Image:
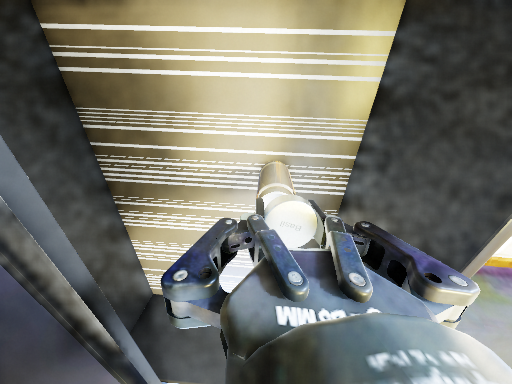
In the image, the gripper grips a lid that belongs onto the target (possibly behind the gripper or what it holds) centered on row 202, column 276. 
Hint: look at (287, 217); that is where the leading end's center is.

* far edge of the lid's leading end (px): (290, 239)
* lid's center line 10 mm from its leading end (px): (289, 223)
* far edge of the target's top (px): (278, 218)
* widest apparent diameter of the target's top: 40 px
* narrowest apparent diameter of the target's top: 34 px
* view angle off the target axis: 32°
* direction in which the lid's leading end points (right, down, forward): [0.00, -0.33, 0.95]
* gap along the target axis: 35 mm
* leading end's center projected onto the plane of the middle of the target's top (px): (284, 197)
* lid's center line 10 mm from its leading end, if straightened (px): (288, 225)
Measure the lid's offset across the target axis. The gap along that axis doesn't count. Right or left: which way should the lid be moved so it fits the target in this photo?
left
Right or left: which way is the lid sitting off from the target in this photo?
right
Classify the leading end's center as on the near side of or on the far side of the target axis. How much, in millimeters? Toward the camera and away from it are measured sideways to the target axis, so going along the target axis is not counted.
5 mm to the near side
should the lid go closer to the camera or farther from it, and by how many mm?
farther from the camera, 5 mm
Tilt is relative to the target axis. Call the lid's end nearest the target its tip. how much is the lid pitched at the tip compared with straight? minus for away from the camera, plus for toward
-9°
